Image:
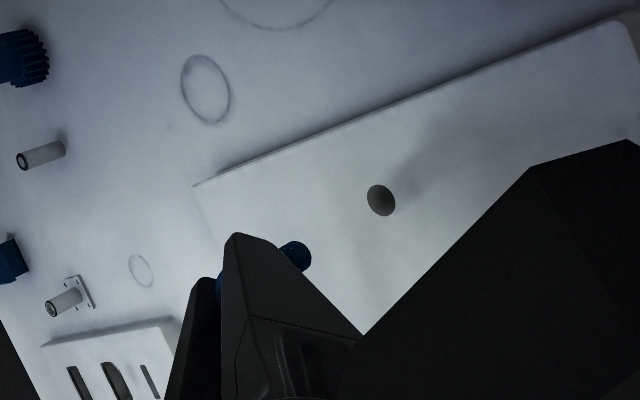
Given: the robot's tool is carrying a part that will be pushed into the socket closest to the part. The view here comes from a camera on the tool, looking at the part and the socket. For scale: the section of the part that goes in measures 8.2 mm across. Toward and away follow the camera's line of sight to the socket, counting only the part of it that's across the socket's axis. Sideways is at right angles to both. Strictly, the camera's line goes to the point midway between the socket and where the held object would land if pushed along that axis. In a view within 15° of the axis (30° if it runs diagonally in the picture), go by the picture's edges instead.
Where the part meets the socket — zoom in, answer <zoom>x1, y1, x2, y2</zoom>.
<zoom>260, 140, 430, 310</zoom>
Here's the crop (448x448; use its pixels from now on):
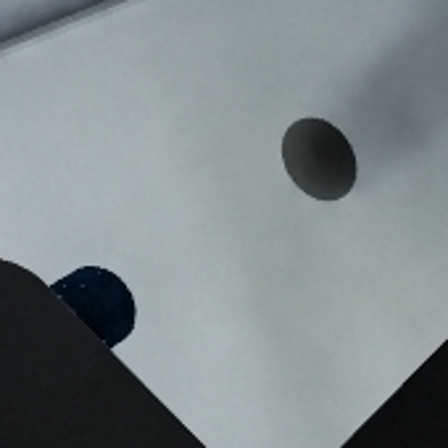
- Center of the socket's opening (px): (318, 159)
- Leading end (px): (98, 305)
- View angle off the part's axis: 34 deg
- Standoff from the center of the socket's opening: 27.7 mm
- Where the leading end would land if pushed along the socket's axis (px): (260, 199)
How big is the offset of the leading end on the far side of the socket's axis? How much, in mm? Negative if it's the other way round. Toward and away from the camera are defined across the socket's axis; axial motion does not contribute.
+9.8
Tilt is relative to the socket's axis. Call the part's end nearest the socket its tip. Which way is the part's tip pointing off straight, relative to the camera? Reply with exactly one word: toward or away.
away
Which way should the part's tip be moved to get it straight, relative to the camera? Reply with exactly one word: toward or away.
toward
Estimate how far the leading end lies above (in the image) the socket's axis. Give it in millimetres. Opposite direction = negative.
-0.2
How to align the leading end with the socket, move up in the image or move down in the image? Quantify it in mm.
Up, 0.2 mm
